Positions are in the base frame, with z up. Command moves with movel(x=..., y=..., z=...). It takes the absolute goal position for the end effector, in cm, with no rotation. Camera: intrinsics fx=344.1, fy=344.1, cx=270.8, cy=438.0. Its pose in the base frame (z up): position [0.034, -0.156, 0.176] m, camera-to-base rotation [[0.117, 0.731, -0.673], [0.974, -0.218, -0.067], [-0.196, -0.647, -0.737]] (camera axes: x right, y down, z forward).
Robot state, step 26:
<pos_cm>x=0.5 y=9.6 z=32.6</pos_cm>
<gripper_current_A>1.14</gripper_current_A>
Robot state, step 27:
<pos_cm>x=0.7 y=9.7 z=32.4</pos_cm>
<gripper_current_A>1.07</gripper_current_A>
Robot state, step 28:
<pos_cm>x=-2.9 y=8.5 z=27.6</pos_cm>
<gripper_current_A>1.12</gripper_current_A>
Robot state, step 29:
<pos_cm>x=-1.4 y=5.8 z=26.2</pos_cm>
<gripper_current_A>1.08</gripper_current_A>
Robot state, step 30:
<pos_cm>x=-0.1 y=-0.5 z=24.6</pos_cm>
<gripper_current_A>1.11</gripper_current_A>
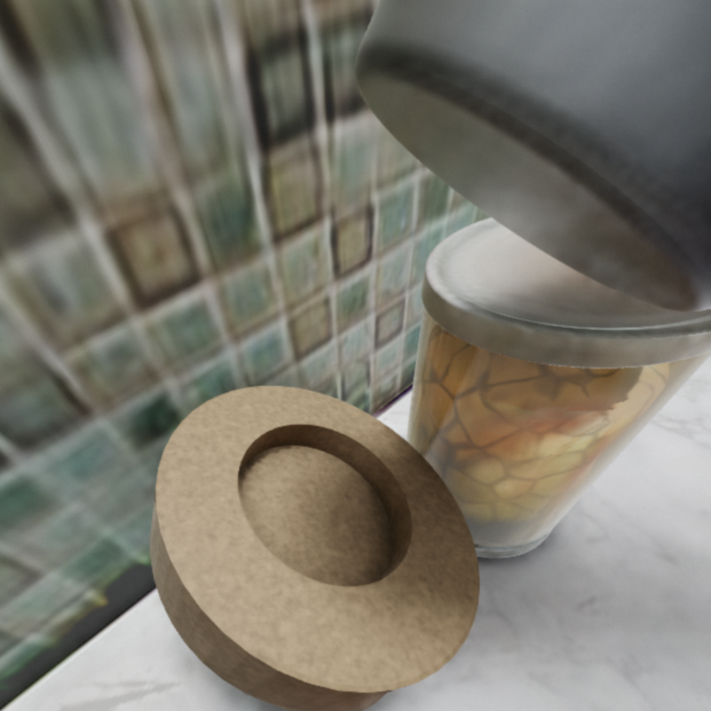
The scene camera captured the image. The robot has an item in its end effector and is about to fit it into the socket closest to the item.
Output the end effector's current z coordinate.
24.6

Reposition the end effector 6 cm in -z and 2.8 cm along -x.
movel(x=-2.9, y=-0.5, z=18.6)
